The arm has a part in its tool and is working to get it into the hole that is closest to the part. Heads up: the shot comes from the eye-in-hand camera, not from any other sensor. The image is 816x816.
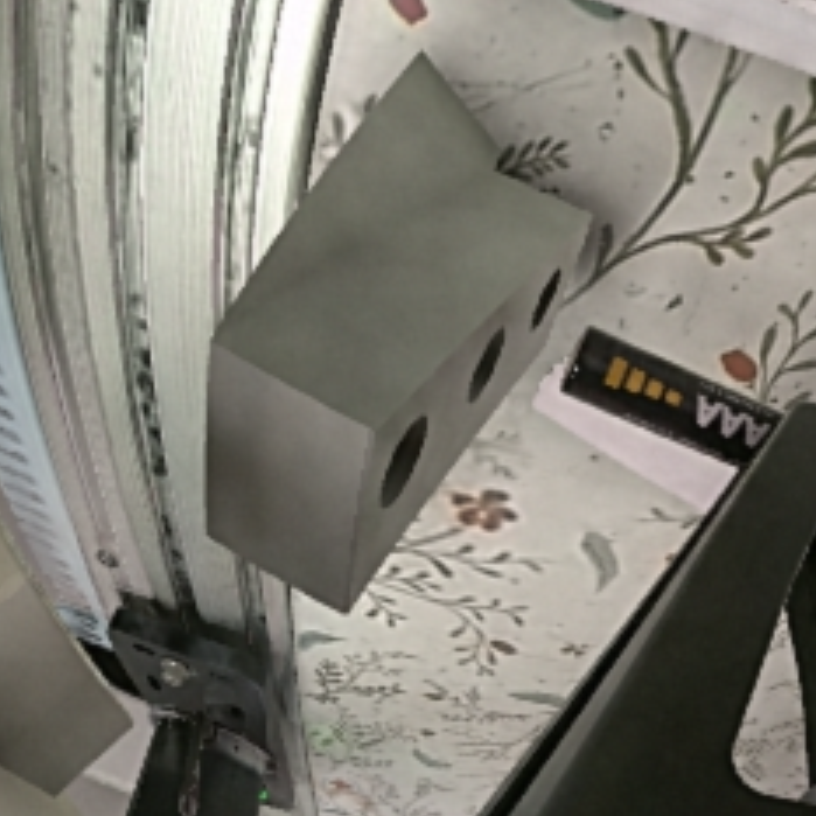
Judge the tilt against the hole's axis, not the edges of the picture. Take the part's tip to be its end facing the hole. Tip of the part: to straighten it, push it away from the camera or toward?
Away
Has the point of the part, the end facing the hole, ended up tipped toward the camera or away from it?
Toward the camera
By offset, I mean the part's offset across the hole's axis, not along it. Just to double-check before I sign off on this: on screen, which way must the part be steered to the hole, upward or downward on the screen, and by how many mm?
Downward, 6.0 mm
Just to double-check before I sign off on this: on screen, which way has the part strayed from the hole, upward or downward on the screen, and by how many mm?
Upward, 6.0 mm
